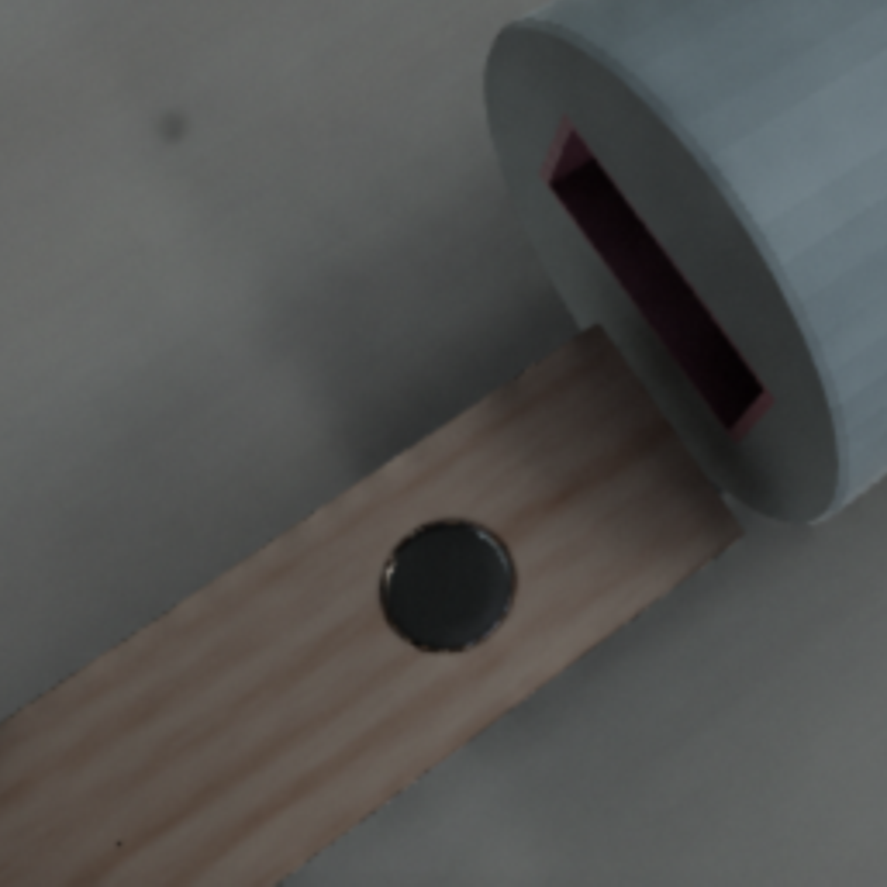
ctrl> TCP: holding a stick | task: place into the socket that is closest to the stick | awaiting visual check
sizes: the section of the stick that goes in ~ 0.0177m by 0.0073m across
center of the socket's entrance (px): (652, 282)
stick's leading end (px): (665, 432)
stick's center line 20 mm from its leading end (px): (410, 614)
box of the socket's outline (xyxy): [548, 126, 765, 431]
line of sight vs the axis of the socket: 71 deg
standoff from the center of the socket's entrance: 2 mm
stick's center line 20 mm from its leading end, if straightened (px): (411, 608)
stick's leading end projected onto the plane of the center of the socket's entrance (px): (689, 415)

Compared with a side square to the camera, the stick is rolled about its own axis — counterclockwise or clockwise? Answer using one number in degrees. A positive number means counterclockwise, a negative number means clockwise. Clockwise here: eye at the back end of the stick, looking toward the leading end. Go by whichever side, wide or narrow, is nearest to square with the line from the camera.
0

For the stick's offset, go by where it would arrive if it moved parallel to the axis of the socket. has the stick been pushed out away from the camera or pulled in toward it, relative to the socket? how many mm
pushed out away from the camera, 9 mm

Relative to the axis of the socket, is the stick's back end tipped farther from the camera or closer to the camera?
farther

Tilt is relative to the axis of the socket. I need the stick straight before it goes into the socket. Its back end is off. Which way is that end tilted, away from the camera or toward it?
Away from the camera.

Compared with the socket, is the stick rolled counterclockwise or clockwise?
clockwise

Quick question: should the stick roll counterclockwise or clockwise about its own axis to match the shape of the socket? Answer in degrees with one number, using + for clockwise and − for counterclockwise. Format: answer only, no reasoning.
-5
